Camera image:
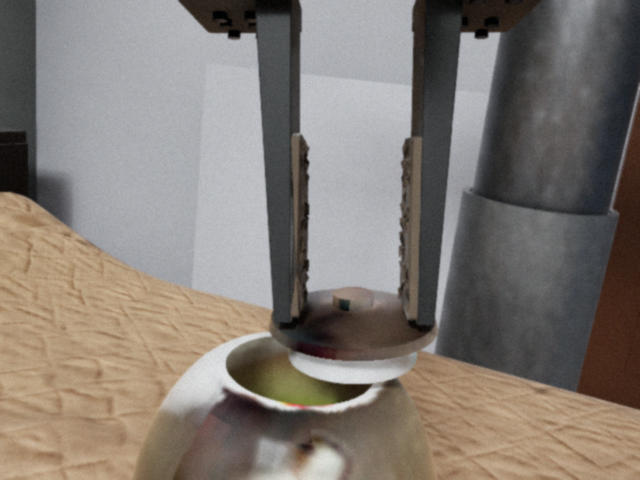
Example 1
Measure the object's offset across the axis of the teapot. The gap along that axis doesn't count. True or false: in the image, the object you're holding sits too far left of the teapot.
False
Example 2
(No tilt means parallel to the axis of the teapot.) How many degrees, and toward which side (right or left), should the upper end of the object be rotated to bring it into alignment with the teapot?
6° to the right
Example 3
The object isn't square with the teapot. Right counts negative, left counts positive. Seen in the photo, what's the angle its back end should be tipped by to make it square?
-6°
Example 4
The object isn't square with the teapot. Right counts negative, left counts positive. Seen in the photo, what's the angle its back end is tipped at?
6°
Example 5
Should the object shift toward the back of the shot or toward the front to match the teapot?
Toward the front
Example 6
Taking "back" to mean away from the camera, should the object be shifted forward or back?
forward
